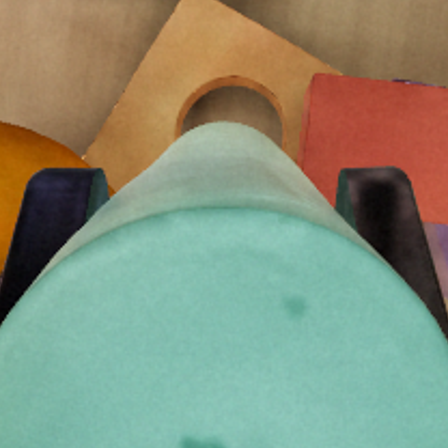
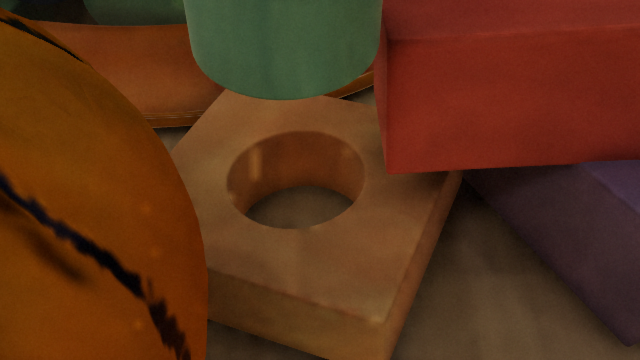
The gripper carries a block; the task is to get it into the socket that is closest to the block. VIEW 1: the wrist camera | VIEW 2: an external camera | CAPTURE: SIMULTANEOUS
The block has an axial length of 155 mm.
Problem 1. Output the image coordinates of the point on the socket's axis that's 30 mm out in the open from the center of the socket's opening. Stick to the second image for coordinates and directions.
[287, 82]
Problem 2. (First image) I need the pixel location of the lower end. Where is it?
[224, 191]
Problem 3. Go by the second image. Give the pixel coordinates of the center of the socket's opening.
[297, 176]
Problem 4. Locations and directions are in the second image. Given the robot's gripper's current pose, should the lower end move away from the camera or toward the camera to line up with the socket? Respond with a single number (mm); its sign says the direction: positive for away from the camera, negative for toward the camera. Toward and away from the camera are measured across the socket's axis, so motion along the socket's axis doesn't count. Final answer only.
+18.9
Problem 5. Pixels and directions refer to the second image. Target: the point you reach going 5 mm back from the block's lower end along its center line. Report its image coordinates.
[284, 20]
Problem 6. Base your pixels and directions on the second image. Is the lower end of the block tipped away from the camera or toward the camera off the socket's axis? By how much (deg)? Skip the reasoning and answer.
away, 7°
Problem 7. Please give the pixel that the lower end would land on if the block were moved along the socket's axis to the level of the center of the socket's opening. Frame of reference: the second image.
[303, 225]
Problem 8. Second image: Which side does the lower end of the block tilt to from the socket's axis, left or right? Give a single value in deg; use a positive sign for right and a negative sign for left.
-2
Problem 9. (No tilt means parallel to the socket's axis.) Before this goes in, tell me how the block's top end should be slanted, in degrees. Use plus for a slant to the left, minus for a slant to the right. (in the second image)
+2°
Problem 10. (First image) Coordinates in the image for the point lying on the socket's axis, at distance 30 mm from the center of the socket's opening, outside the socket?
[229, 127]
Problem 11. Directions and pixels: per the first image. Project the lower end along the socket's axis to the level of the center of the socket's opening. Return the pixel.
[229, 191]
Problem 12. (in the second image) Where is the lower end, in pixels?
[285, 41]
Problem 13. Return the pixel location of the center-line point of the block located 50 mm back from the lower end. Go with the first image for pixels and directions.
[222, 220]
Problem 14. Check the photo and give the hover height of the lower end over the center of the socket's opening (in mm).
52.0 mm
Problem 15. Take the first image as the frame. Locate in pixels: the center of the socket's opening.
[231, 134]
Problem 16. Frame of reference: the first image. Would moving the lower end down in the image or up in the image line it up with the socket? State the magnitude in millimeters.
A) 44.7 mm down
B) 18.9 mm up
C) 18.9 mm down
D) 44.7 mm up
B
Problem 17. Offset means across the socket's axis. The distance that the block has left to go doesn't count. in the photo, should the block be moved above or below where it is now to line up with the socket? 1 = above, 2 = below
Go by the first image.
1
